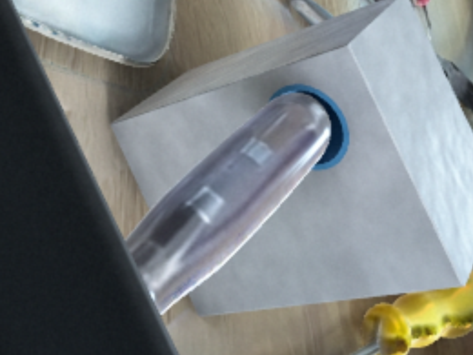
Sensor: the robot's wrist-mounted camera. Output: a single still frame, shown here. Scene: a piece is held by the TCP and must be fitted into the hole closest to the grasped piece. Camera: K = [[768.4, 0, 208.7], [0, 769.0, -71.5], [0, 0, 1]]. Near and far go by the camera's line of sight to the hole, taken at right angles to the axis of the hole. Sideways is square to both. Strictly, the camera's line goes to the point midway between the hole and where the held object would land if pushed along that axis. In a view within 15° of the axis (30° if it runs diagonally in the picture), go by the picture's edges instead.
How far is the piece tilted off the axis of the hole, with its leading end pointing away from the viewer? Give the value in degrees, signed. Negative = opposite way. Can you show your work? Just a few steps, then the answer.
If it were straight, the piece would be seen about 36° from end-on
It's seen about 35° from end-on
Its rear end leans 36 - 35 = 1° toward the viewer, so its leading end points away from the viewer
Final answer: 1
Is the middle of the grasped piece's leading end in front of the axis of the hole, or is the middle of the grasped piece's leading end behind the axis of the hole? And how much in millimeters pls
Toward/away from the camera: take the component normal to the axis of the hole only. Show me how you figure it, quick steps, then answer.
Leading end at (304, 119), hole at (305, 127)
Gap along the axis ≈ 3.5 mm
Pushed straight in, it lands at (310, 113)
Its miss has a component of 13.1 px toward the viewer
Scale that way ≈ 3.31 px/mm
Offset = 13.1 / 3.31 = 4.0 mm
Final answer: in front, 4.0 mm
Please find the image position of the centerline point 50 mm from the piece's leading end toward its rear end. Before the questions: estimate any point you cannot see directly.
(193, 229)
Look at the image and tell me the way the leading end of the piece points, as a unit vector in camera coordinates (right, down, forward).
[0.52, -0.20, 0.83]
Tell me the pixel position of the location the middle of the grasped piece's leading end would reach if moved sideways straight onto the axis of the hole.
(299, 133)
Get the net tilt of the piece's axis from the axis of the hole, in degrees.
1°
